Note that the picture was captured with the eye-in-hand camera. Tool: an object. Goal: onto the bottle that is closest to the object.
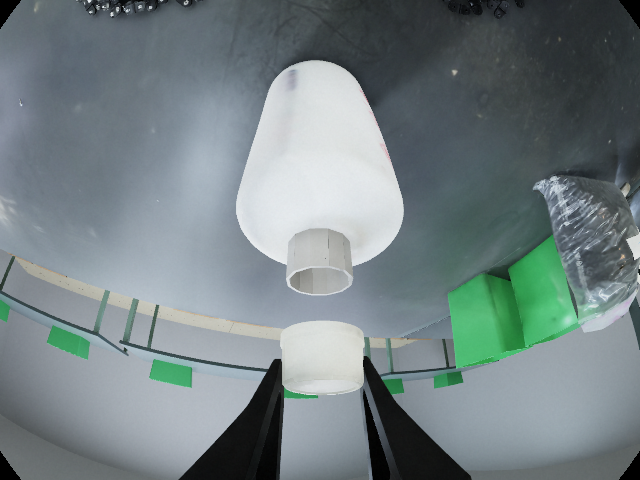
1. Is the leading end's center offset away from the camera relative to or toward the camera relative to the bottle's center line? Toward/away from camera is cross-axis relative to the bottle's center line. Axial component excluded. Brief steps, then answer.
Leading end at [322, 337], bottle at [319, 282]
Gap along the axis ≈ 23.8 mm
Pushed straight on, it lands at [321, 292]
Its miss has a component of 10.7 px away from the camera
Scale that way ≈ 0.84 px/mm
Offset = 10.7 / 0.84 = 12.7 mm
Answer: Away

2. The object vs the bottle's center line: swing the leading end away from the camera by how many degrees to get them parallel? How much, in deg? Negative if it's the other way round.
-10

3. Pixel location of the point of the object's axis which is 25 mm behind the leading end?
[323, 386]

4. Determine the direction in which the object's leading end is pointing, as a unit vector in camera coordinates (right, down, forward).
[-0.02, -0.71, 0.71]

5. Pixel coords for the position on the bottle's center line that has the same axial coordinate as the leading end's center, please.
[320, 330]

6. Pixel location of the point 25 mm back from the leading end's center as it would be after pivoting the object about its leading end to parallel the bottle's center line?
[323, 387]

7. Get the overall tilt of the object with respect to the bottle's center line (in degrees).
10°
